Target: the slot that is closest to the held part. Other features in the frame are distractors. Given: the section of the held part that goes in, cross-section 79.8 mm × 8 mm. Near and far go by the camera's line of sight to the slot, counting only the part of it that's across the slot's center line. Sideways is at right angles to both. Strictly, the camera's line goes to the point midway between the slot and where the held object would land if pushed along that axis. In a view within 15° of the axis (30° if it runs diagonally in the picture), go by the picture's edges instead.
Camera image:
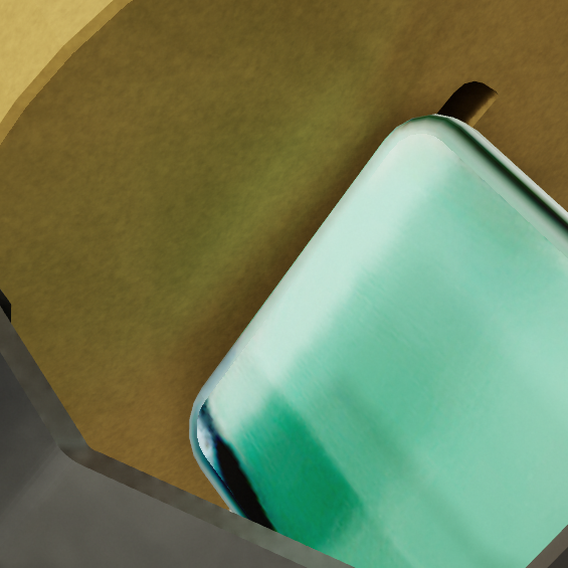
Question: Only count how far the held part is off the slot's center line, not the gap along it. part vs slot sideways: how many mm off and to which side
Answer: 9 mm, left
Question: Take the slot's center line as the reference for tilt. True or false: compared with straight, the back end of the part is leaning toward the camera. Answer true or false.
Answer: false
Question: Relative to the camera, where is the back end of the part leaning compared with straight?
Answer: Away from the camera
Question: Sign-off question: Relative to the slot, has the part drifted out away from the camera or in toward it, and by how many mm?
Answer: In toward the camera, 11 mm
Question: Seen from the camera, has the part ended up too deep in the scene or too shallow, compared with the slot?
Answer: Too shallow
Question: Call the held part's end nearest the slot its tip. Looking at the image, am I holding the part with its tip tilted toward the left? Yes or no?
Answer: Yes
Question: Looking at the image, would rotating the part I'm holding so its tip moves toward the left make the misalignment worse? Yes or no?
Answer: Yes
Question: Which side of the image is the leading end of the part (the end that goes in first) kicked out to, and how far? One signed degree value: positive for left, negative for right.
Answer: 4.8°
